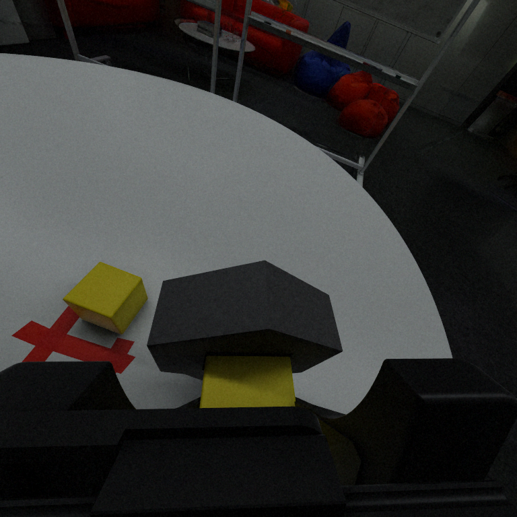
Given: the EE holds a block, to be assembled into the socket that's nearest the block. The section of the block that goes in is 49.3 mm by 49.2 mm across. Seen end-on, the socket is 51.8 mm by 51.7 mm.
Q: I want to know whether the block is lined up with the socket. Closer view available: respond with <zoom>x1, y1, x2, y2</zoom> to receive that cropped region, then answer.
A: <zoom>150, 290, 340, 480</zoom>
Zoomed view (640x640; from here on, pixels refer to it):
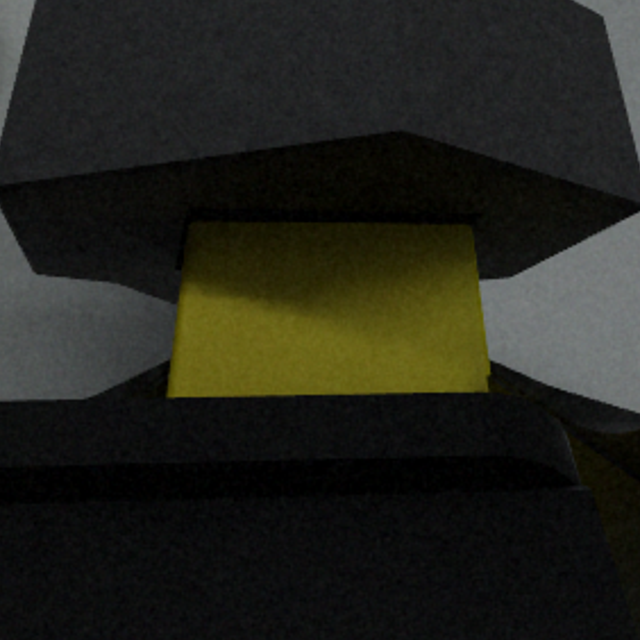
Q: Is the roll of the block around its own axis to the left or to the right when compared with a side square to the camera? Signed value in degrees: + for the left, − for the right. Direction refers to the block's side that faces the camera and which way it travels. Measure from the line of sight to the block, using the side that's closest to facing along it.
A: -6.1
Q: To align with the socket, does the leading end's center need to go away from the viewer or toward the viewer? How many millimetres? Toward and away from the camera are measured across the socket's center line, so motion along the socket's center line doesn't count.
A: 0.6 mm toward
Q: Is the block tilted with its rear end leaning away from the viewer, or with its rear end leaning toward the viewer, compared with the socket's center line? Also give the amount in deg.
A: 8.1 degrees toward
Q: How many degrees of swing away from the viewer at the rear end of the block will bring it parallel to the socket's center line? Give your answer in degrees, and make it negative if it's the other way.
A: 8.1
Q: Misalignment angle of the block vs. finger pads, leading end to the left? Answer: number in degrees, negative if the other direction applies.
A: 0.8
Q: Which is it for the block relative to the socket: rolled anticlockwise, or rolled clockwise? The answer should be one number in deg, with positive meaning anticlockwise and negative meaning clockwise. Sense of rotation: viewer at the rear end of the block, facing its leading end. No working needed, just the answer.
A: 4.5
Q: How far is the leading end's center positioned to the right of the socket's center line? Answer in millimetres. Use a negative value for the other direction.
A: 0.9
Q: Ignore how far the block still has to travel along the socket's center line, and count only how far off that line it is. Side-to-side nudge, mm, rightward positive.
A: -0.9 mm
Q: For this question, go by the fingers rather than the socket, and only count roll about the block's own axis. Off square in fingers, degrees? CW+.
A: +5.8°
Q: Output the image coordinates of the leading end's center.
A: (318, 268)
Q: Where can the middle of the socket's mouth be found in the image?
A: (314, 245)
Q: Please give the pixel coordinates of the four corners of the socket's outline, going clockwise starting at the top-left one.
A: (187, 206), (484, 214), (405, 272), (174, 270)
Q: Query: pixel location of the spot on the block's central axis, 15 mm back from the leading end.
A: (318, 356)
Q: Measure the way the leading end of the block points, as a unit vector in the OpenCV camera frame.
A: [-0.04, -0.71, 0.70]
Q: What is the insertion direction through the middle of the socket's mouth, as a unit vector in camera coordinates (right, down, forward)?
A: [-0.04, -0.80, 0.60]
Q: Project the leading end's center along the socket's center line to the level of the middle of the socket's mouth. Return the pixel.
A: (318, 245)
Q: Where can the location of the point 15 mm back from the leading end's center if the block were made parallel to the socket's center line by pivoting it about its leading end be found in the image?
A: (318, 358)
